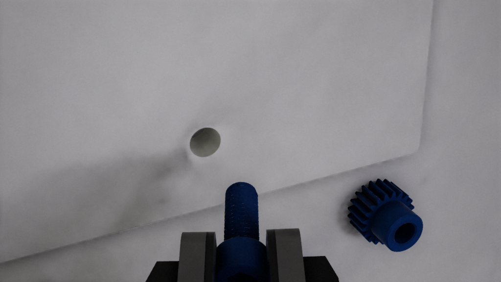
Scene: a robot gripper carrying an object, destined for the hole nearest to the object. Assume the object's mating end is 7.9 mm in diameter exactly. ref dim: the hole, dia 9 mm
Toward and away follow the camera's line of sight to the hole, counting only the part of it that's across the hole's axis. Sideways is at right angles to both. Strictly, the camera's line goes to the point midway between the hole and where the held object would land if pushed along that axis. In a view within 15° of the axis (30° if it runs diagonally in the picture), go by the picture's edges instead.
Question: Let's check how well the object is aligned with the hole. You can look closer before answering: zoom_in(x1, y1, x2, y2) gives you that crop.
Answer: zoom_in(140, 70, 340, 270)
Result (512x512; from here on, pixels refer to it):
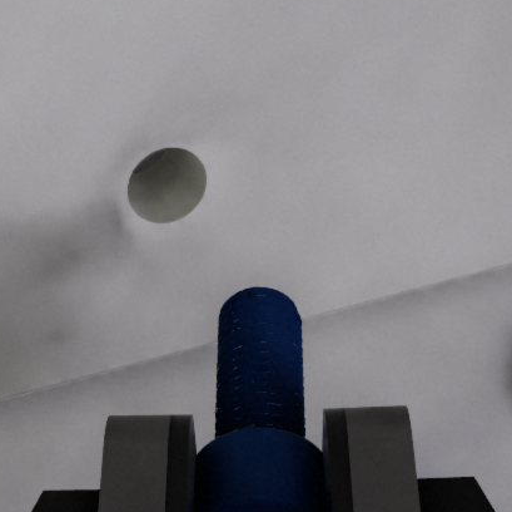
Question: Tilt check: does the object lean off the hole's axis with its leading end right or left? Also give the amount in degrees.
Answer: 24° right
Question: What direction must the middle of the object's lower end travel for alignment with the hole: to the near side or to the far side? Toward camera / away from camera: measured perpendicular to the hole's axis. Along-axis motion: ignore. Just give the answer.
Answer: near side
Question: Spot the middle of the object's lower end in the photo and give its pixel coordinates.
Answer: (259, 318)
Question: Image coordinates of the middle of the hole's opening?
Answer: (167, 186)
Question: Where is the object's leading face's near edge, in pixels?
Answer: (239, 290)
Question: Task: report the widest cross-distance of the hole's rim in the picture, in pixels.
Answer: 82
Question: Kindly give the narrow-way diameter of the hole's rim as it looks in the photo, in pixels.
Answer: 69
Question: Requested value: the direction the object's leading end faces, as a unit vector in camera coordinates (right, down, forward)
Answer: [-0.01, -0.60, 0.80]
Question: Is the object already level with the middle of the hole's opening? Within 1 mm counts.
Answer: no
